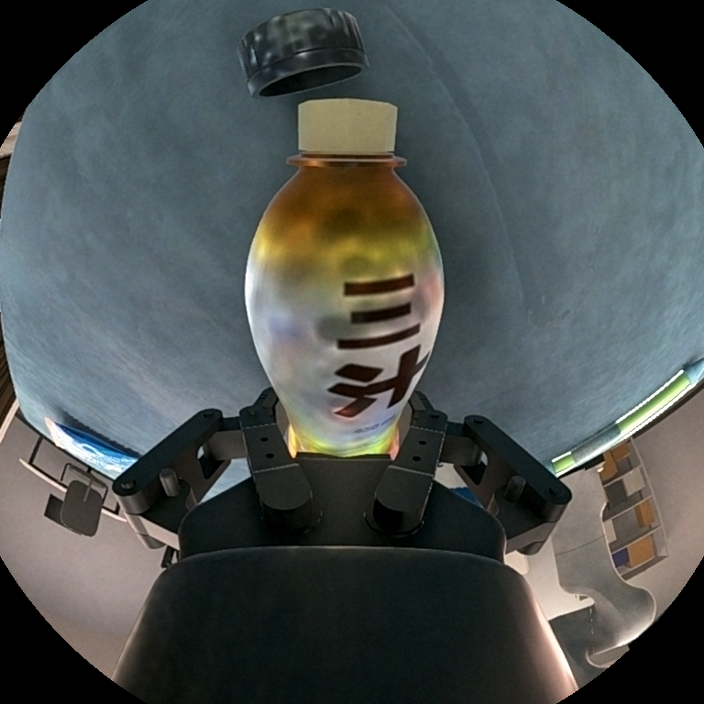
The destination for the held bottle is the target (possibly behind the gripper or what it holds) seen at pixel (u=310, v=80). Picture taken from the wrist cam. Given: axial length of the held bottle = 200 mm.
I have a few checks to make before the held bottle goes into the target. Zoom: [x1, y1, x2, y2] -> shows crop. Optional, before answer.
[170, 0, 510, 340]
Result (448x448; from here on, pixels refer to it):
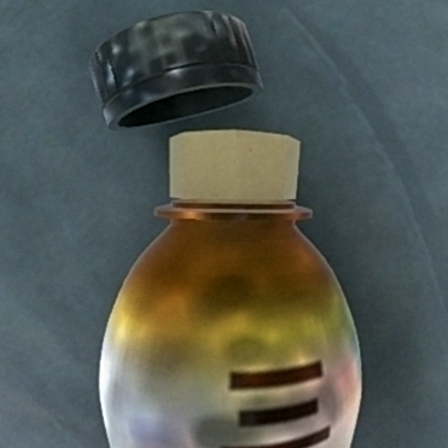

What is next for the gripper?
Swing the held bottle's rear end 13.5° to the right, pivoting on its leading end. Move the held bottle 8 mm to the left. Then push it straight in.
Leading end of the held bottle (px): [235, 136]
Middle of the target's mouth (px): [185, 106]
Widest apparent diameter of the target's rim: 139 px
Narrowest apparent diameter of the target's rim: 25 px
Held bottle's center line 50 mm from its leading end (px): [230, 349]
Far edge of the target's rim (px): [190, 115]
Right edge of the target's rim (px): [254, 92]
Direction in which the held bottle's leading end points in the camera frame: [0.03, -0.71, -0.70]
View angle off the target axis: 78.0°
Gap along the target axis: 9 mm
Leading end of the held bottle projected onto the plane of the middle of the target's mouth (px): [225, 97]
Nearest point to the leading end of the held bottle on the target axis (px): [195, 144]
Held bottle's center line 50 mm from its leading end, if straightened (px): [279, 345]
